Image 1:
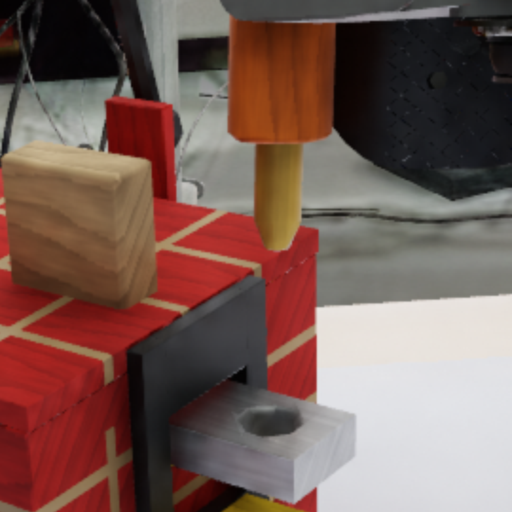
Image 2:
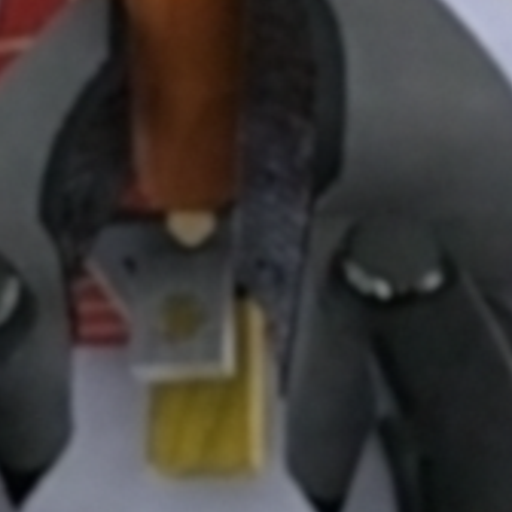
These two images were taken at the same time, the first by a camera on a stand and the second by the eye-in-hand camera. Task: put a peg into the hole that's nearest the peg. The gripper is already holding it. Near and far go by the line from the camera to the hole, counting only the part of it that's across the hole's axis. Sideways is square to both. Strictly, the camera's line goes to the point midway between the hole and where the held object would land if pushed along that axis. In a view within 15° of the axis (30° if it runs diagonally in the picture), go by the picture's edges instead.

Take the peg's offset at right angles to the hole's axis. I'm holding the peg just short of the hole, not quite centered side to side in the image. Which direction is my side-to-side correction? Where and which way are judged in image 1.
Leftward.

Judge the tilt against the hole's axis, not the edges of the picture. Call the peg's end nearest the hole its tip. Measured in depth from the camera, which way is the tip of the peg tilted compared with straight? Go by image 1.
Toward the camera

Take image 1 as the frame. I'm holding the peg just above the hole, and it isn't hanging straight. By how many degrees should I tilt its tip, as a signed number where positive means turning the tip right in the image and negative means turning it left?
2°

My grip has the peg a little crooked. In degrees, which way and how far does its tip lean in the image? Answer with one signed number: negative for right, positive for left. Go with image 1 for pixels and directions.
2°

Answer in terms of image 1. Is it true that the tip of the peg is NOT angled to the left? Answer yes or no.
no

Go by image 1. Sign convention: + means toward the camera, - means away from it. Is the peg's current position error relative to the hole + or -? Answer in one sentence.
The error is -.

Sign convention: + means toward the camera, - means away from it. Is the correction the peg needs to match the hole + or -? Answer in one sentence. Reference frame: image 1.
The correction is +.
